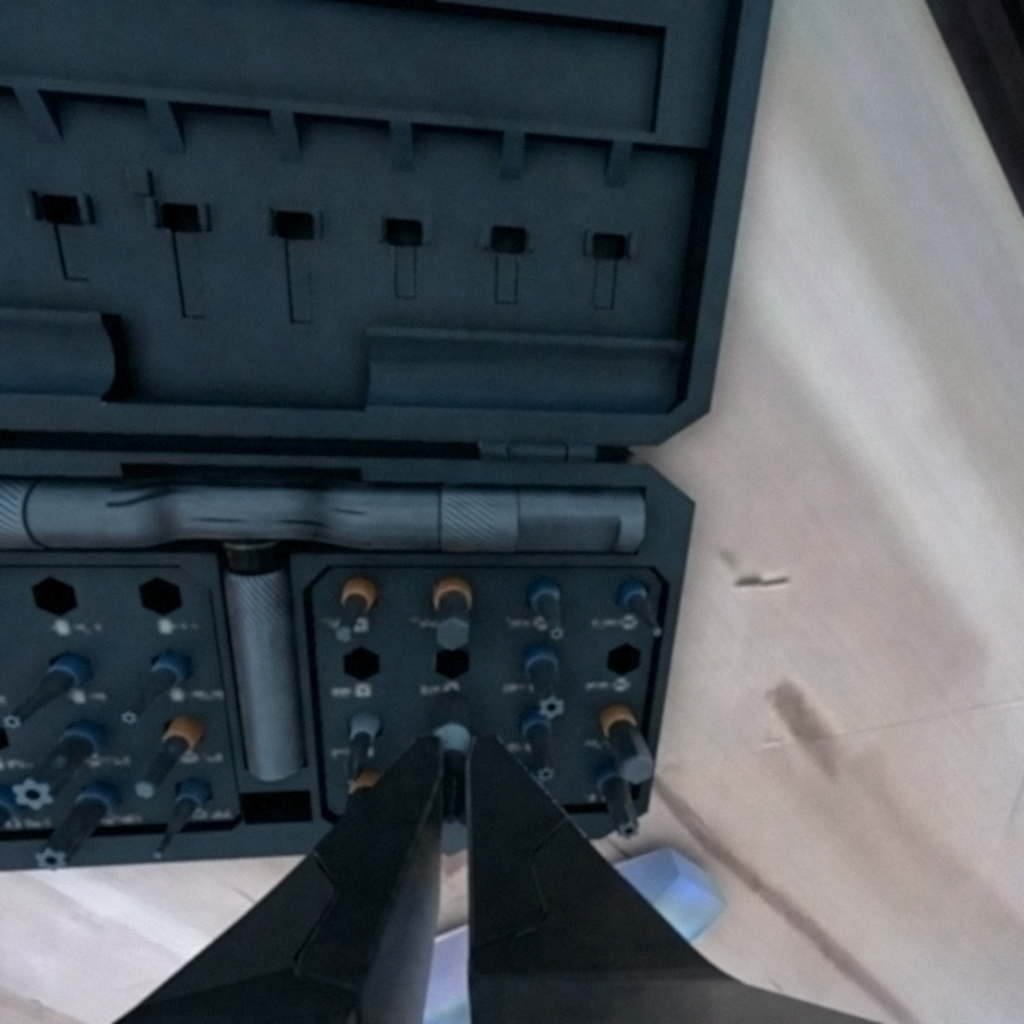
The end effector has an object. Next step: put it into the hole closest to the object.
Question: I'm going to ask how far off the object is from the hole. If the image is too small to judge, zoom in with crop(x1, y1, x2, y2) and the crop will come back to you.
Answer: crop(300, 570, 570, 840)
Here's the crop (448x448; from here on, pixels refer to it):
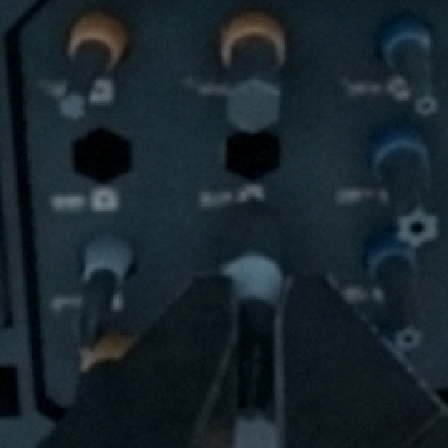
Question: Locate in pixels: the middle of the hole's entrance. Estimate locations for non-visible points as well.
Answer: (252, 153)
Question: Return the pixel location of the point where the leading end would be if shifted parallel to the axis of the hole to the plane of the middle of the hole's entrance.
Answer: (253, 174)
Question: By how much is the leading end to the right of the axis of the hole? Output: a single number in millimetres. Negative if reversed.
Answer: 0.1
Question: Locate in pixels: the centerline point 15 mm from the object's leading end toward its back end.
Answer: (251, 319)
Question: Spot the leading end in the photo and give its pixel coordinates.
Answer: (252, 219)
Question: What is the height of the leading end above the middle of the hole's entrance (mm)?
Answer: 8.6
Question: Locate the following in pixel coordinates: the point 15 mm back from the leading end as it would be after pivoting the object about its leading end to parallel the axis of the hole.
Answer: (250, 317)
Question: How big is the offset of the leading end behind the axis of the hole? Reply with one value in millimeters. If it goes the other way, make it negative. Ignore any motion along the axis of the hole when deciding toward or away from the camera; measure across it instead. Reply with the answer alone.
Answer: 3.0
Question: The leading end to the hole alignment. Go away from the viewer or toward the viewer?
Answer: Toward
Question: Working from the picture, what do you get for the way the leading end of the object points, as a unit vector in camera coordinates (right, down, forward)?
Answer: [-0.10, -0.32, 0.94]
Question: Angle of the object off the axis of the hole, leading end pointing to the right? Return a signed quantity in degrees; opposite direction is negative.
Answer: 0
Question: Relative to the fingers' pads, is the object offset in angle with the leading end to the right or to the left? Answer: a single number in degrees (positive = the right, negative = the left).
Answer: -1
